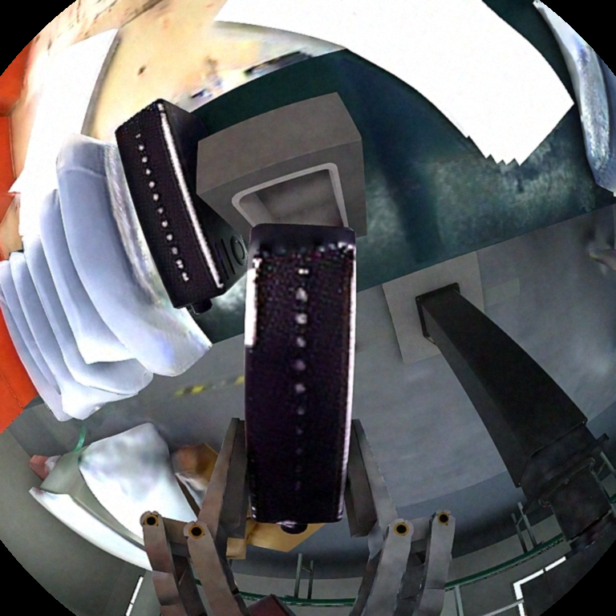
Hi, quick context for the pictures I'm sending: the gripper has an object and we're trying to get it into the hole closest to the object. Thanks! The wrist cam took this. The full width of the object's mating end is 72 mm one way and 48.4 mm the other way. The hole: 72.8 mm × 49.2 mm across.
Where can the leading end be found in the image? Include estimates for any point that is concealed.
[300, 245]
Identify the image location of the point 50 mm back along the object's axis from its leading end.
[297, 334]
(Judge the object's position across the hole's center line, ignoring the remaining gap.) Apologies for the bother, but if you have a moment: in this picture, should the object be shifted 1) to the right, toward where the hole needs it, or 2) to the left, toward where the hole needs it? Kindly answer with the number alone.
1
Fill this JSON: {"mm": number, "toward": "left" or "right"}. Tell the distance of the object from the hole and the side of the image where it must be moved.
{"mm": 3.5, "toward": "right"}
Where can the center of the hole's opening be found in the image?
[300, 218]
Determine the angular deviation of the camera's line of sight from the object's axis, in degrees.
73°
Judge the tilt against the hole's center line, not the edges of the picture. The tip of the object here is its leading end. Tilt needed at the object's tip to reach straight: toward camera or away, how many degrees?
Away, 9°
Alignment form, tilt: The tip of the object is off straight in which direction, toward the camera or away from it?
The tip is off straight by 9° toward the camera.
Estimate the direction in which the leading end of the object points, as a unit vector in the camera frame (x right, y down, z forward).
[0.03, -1.00, 0.06]
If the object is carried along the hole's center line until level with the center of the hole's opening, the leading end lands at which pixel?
[294, 221]
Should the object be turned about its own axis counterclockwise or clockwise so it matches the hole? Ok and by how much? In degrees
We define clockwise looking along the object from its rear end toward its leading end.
counterclockwise, 16°
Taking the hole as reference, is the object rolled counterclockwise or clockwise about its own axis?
clockwise
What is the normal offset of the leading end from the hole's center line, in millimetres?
4.1 mm
